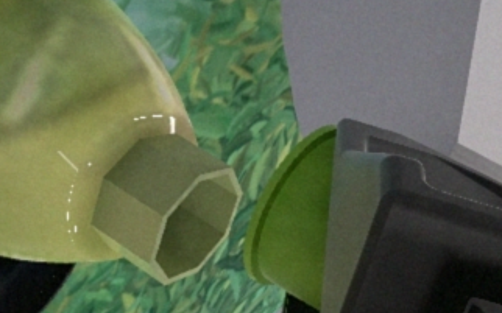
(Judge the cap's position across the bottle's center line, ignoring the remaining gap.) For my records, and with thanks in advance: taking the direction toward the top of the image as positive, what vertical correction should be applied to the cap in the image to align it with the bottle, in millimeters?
-13.9 mm
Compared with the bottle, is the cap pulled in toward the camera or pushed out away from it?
Pulled in
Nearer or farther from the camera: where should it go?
farther
